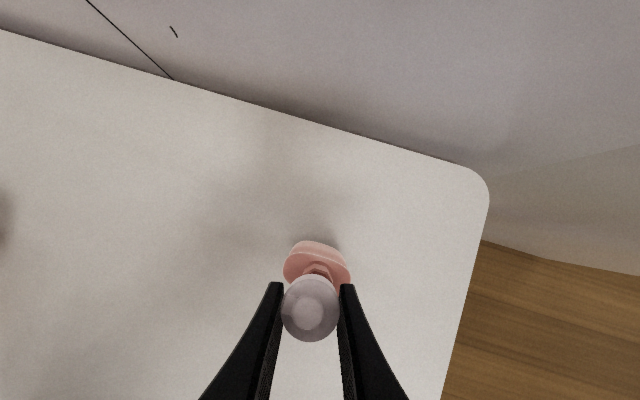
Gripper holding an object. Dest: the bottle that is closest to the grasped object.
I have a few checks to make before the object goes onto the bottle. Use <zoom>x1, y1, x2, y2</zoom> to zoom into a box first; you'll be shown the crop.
<zoom>250, 240, 350, 340</zoom>
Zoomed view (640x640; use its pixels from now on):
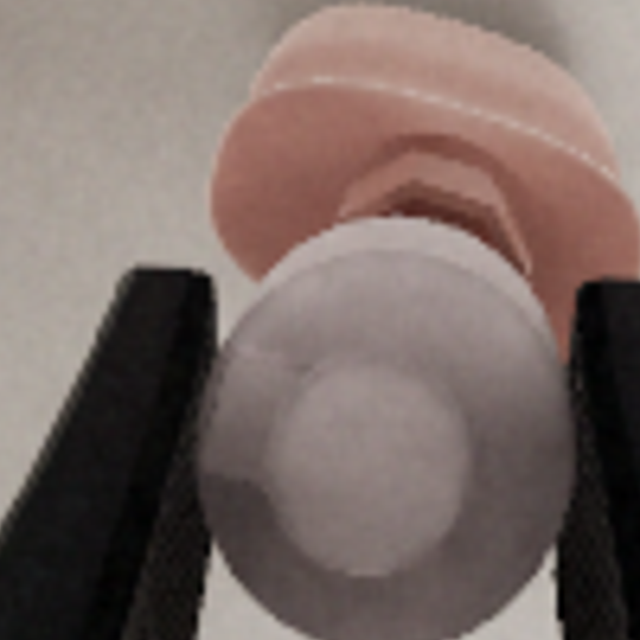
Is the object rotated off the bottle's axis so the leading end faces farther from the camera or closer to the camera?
Farther
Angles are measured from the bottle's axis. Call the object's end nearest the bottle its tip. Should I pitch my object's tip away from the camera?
No.
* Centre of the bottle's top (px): (422, 292)
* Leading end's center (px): (393, 387)
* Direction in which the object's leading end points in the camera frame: [0.01, 0.14, 0.99]
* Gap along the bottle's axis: 23.1 mm
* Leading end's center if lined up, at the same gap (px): (416, 385)
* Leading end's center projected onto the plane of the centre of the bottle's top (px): (404, 293)
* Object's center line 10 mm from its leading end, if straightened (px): (387, 441)
